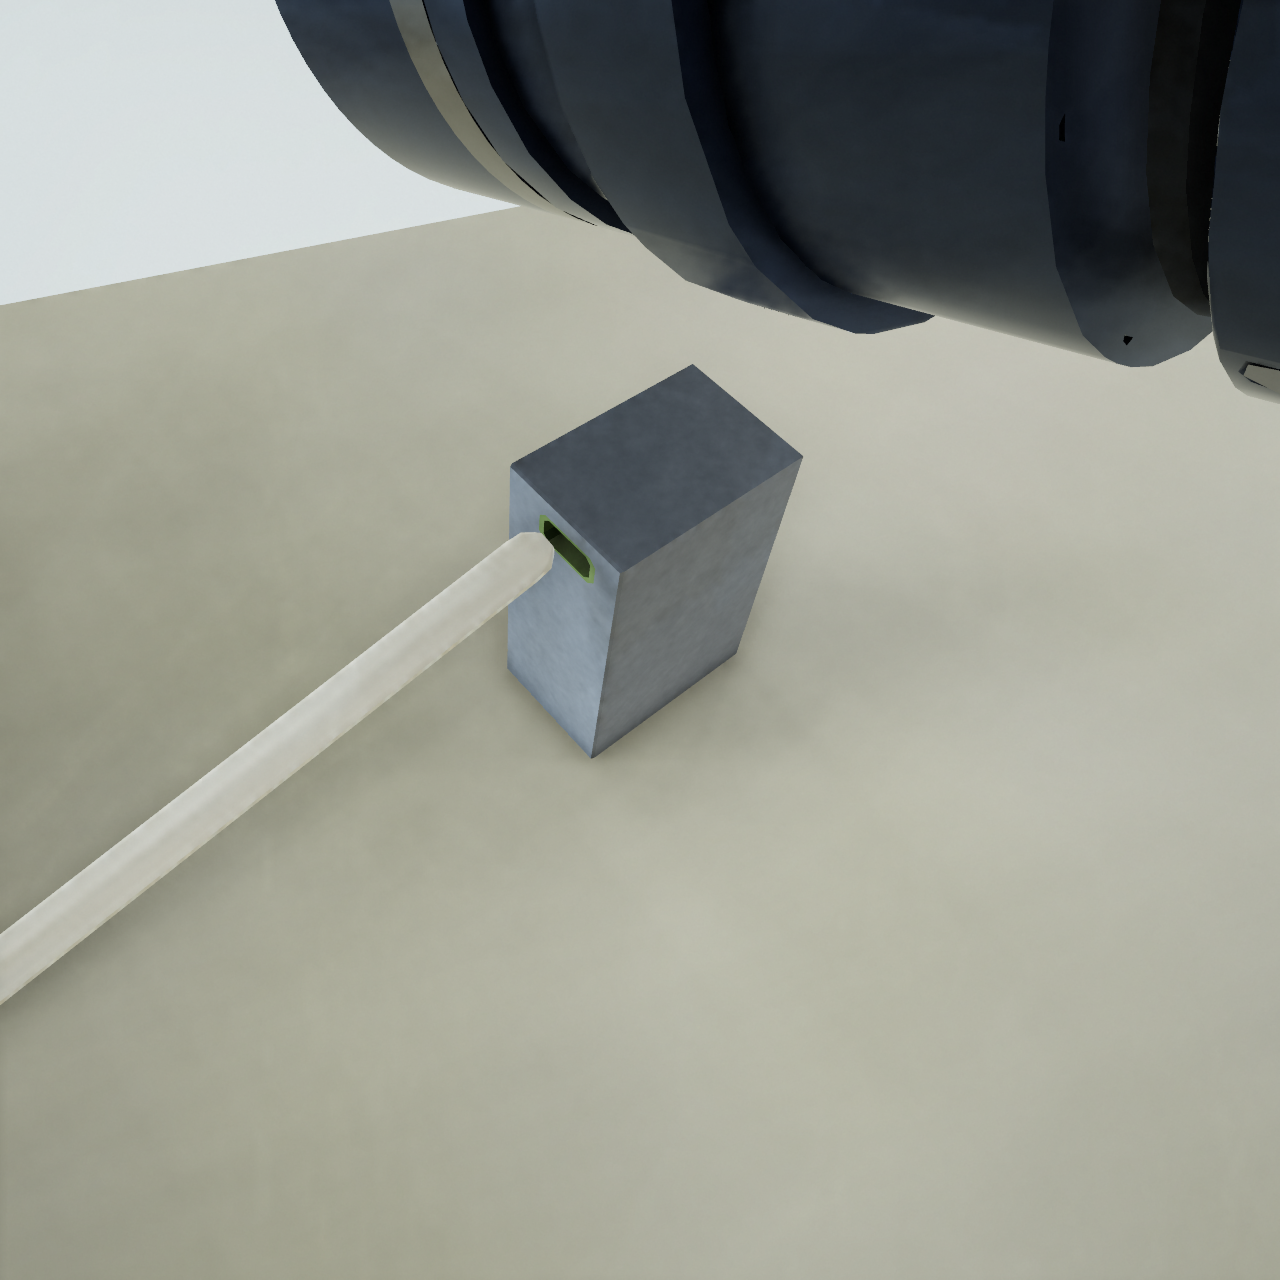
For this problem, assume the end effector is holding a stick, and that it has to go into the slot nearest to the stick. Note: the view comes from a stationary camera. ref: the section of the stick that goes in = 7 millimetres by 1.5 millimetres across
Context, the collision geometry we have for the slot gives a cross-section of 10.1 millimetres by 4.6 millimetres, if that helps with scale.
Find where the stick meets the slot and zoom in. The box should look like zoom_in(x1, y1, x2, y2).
zoom_in(380, 380, 730, 730)
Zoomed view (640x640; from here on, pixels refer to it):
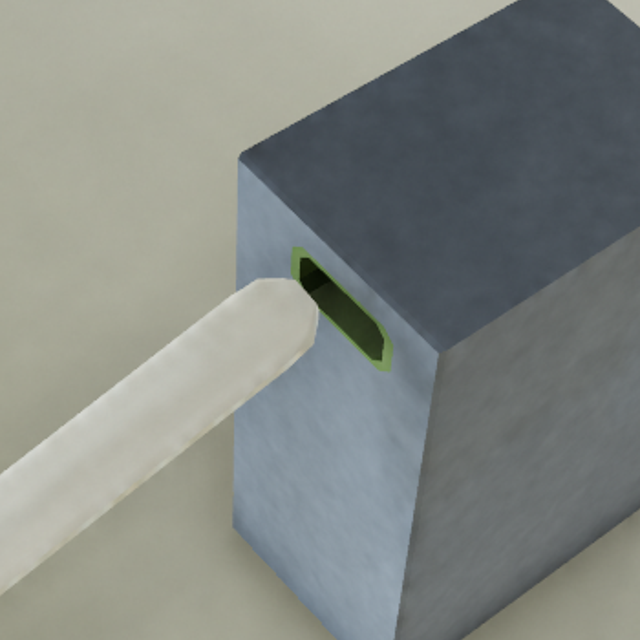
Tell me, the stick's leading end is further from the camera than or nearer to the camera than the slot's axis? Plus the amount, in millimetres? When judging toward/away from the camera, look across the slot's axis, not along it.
5.3 mm nearer
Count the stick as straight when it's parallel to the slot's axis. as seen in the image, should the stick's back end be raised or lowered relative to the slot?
it should be raised.
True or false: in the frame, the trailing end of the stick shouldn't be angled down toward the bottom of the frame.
True
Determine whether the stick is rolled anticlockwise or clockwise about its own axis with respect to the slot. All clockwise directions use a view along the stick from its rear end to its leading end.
Clockwise
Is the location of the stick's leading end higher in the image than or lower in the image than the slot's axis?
Higher
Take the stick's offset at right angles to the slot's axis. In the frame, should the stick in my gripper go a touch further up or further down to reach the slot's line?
down
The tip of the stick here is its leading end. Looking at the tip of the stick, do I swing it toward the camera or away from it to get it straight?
Away
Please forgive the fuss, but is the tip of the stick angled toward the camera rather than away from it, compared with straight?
Yes
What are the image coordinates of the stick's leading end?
(306, 295)
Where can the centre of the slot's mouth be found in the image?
(340, 309)
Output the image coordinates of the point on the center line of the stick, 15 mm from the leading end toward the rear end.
(146, 420)
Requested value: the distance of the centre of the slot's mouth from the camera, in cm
15.2 cm
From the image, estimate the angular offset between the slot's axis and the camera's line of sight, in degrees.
65
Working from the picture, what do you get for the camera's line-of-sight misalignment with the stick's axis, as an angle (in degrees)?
81
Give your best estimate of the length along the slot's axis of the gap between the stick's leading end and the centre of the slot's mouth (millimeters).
4.3
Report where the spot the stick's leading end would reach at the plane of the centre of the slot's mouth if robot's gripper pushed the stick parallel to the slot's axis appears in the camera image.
(351, 268)
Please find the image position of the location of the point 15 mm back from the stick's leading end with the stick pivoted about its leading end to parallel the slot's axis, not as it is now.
(141, 394)
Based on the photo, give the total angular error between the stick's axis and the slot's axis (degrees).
17
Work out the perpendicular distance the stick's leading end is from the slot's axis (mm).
5.8
